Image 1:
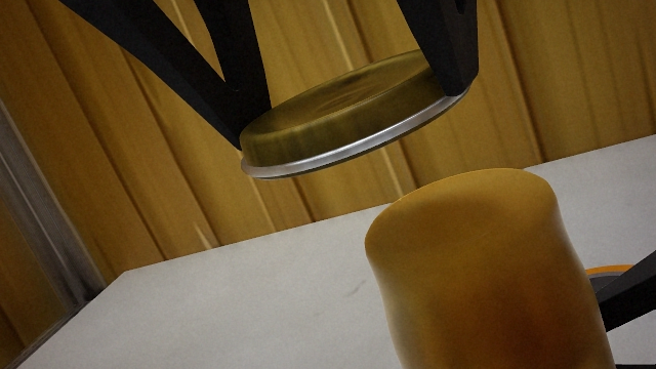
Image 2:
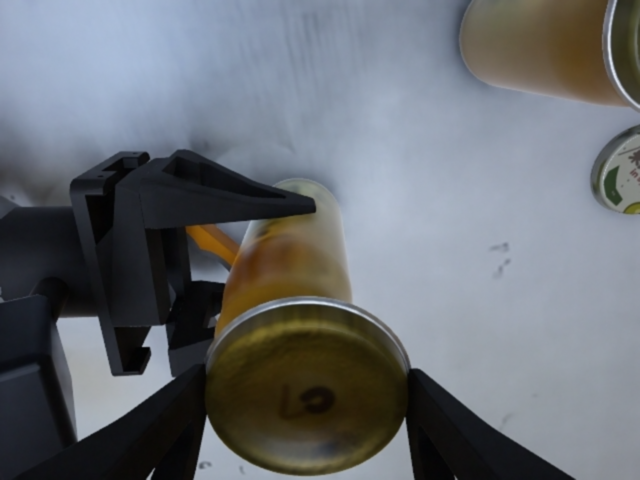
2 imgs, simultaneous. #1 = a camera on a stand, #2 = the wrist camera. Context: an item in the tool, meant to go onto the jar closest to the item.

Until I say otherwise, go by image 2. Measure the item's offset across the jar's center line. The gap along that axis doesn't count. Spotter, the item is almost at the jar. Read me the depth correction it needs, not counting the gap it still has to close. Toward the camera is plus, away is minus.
-15.4 mm
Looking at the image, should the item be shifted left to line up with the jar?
Yes
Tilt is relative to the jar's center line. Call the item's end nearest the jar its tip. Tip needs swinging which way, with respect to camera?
Toward the camera.
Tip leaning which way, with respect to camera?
Away from the camera.
